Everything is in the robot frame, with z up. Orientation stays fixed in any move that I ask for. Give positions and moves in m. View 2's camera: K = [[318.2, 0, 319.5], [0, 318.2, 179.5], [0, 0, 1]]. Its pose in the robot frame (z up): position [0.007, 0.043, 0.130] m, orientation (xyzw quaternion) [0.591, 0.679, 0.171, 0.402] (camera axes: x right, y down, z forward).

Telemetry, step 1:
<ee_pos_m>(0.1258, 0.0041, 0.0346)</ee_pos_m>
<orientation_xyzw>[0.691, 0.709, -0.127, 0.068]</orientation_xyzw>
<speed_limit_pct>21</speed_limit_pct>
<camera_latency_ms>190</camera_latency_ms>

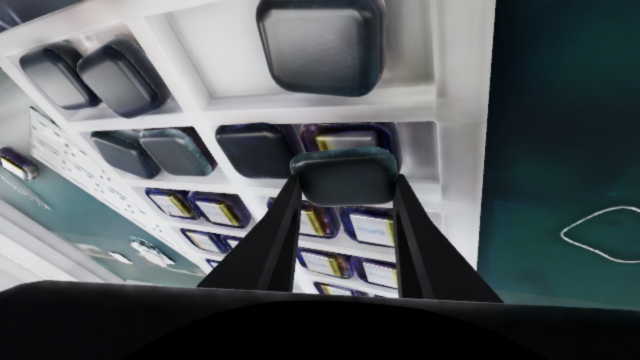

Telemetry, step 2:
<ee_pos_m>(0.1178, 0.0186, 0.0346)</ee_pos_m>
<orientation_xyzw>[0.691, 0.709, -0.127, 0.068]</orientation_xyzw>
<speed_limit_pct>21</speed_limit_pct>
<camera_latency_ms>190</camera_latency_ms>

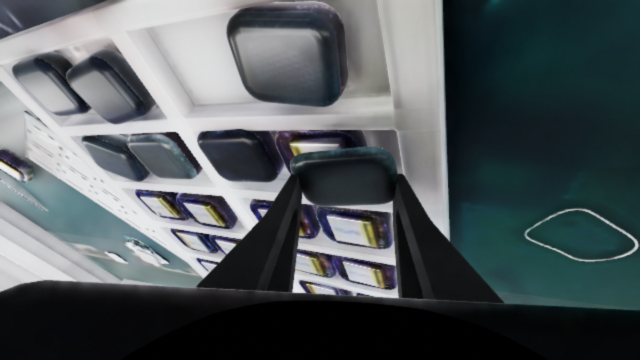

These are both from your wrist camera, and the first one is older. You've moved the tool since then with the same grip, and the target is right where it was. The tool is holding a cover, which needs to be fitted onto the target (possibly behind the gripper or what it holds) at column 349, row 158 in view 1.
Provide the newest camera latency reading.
190 ms
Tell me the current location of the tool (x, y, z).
(0.1178, 0.0186, 0.0346)
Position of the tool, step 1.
(0.1258, 0.0041, 0.0346)
